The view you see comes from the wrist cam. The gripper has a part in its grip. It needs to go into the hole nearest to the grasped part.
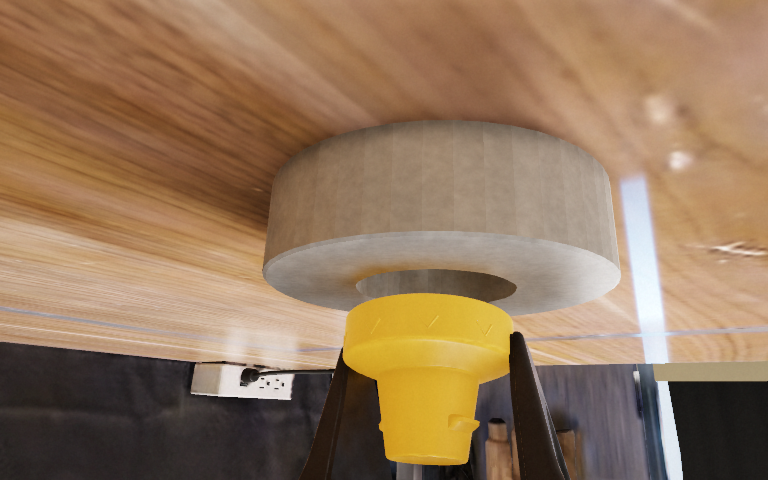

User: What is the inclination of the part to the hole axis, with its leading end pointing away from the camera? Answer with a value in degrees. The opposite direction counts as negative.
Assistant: 10
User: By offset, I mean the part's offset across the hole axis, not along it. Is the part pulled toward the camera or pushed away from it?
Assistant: pulled
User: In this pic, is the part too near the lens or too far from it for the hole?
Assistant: Too near
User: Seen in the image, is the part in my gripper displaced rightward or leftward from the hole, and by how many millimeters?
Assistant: Leftward, 1.7 mm
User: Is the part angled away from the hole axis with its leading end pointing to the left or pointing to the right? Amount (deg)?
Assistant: 0°
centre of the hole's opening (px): [435, 290]
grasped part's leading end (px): [428, 325]
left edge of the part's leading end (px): [347, 323]
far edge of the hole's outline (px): [434, 305]
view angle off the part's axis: 71°
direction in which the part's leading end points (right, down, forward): [0.06, -0.87, 0.48]
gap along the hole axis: 11.4 mm
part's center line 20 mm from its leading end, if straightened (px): [427, 411]
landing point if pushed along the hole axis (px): [428, 280]
